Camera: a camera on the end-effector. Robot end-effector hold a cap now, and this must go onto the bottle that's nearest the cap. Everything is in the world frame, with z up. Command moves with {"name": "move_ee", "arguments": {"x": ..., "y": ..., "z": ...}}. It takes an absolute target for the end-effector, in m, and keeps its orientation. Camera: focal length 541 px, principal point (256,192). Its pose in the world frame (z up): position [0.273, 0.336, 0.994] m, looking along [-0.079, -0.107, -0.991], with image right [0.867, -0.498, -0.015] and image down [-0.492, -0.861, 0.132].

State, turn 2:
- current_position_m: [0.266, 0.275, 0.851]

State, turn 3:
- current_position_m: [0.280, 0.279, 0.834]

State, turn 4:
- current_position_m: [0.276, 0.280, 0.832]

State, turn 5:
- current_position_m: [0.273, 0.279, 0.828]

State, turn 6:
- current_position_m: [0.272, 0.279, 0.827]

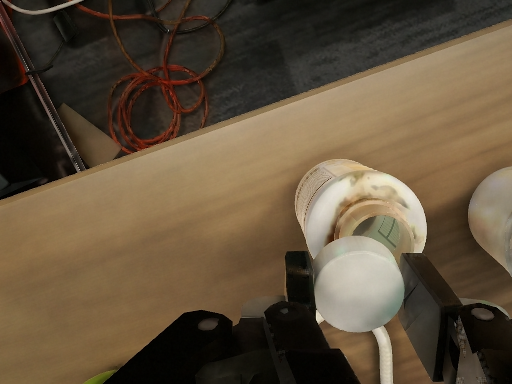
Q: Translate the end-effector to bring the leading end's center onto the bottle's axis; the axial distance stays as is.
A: {"name": "move_ee", "arguments": {"x": 0.284, "y": 0.282, "z": 0.827}}

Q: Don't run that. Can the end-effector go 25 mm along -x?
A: {"name": "move_ee", "arguments": {"x": 0.247, "y": 0.279, "z": 0.827}}

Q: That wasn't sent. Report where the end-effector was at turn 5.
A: [0.273, 0.279, 0.828]
